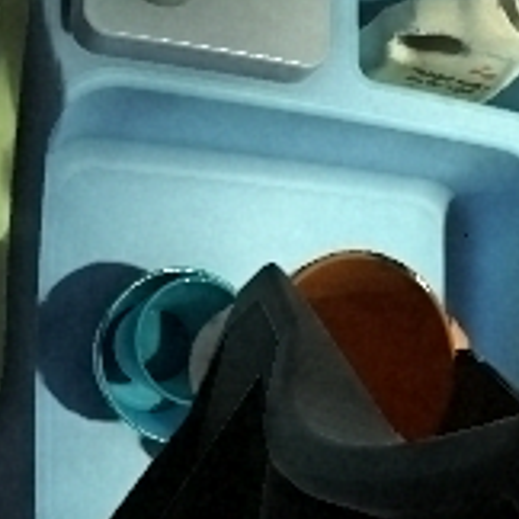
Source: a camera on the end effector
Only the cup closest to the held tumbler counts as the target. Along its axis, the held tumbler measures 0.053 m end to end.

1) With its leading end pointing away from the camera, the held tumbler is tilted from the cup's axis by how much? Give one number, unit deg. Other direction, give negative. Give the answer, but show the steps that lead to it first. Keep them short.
Leading end at [249, 368]
50 mm back along its center line: [358, 364]
If it were straight, that would be at [356, 368]
The difference has a component of 2.3 px away from the camera
At about 4.85 px/mm, that's 2.3 / 4.85 = 0.5 mm
Its rear end leans asin(0.5 / 50) = 1° that way, so its leading end points toward the camera
Answer: -1
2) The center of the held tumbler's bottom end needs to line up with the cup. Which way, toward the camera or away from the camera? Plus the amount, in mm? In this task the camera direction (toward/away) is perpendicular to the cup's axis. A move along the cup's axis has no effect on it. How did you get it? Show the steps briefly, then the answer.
Leading end at [249, 368], cup at [197, 340]
Gap along the axis ≈ 67.6 mm
Pushed straight in, it lands at [165, 369]
Its miss has a component of 33.3 px toward the camera
Scale that way ≈ 3.05 px/mm
Offset = 33.3 / 3.05 = 10.9 mm
Answer: 10.9 mm away
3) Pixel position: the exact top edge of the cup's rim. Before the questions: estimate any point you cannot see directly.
[194, 280]
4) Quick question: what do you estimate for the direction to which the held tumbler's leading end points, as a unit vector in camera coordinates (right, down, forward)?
[-0.45, 0.07, 0.89]
